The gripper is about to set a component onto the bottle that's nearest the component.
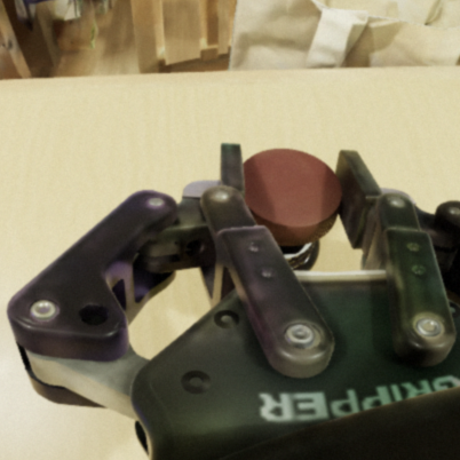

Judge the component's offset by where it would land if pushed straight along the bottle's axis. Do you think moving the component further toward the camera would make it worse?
Yes

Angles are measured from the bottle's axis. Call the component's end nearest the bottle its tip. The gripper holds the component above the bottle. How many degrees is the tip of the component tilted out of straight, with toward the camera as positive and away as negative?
+14°
